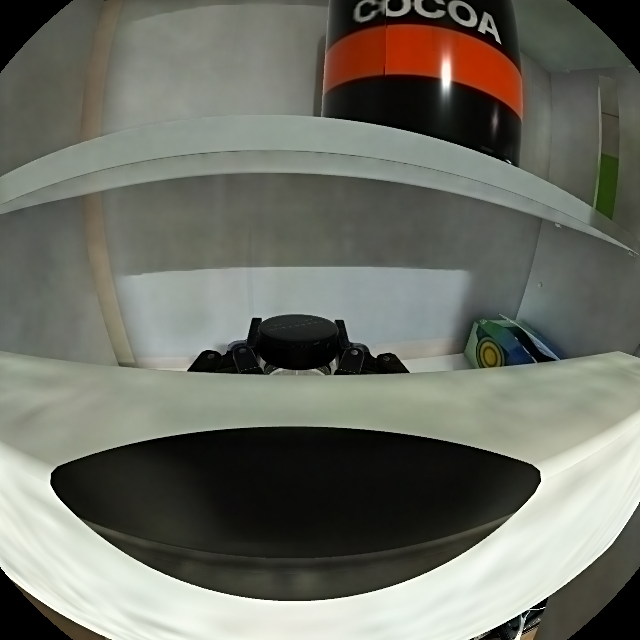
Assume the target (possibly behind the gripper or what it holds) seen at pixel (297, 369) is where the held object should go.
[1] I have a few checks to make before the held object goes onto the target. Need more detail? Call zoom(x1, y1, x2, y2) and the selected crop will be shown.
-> zoom(210, 290, 350, 430)
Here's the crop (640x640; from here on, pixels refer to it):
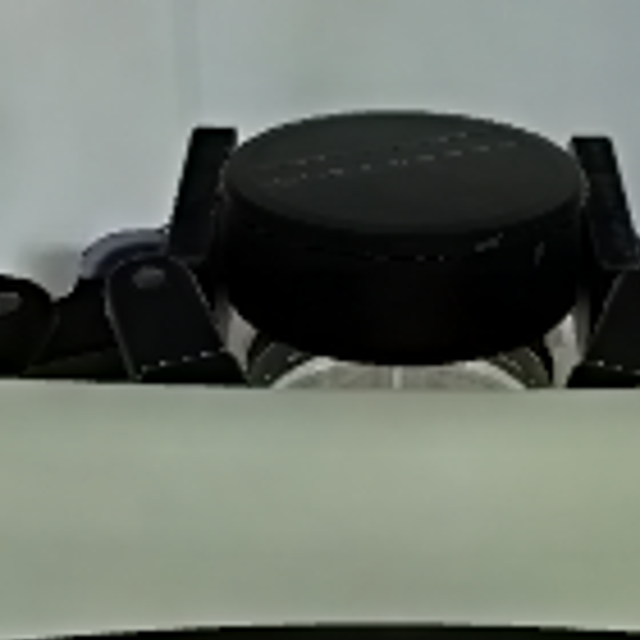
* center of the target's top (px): [399, 363]
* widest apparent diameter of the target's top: 330 px
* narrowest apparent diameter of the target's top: 203 px
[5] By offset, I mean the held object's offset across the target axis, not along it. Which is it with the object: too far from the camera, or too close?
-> Too far from the camera, 13.8 mm.
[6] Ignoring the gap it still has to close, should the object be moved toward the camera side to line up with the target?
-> Yes
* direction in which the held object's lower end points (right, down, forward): [-0.05, 0.95, 0.32]
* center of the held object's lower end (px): [401, 281]
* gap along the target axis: 5.2 mm
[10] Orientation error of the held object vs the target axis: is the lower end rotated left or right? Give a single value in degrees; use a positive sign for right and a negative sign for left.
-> 0
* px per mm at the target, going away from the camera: 4.1
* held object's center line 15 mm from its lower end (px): [403, 191]
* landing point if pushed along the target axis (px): [401, 309]
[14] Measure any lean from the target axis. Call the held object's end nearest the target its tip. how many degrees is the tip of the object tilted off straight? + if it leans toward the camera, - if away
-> +9°
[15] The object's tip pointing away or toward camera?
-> toward
